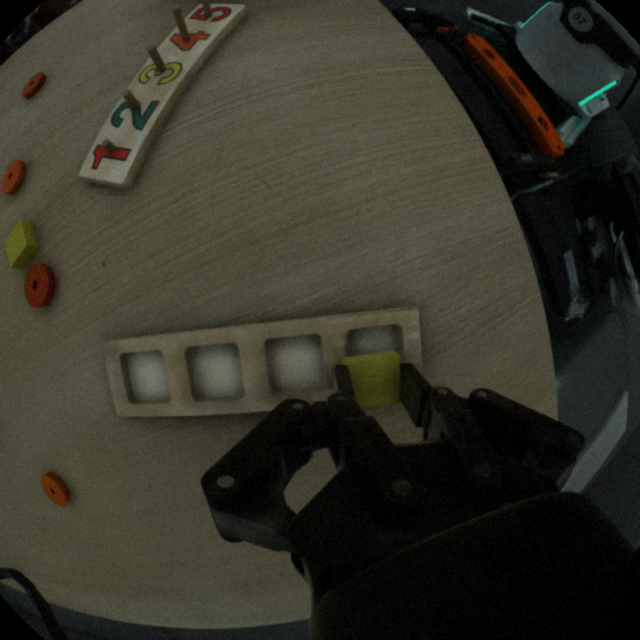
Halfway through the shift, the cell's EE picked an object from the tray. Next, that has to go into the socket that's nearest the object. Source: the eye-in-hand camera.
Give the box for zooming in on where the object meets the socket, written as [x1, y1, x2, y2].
[300, 310, 470, 480]
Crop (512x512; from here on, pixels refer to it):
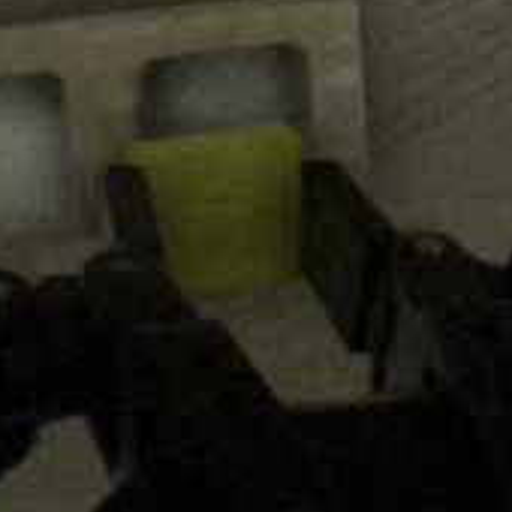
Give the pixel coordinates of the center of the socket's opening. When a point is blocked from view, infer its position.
(233, 136)
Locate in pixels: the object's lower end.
(213, 203)
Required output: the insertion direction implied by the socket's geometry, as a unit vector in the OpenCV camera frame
[-0.08, -0.06, 0.99]
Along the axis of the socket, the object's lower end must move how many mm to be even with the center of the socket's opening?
5 mm
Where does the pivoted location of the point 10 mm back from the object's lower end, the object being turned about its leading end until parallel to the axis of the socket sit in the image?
(226, 216)
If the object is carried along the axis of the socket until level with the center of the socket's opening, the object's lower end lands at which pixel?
(206, 196)
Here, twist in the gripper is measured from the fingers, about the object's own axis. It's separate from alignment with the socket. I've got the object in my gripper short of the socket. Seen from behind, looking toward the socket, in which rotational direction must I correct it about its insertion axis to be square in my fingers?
Clockwise
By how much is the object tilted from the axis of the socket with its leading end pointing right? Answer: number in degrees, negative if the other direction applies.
3
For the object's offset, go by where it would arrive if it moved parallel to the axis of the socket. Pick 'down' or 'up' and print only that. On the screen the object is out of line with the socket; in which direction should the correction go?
up
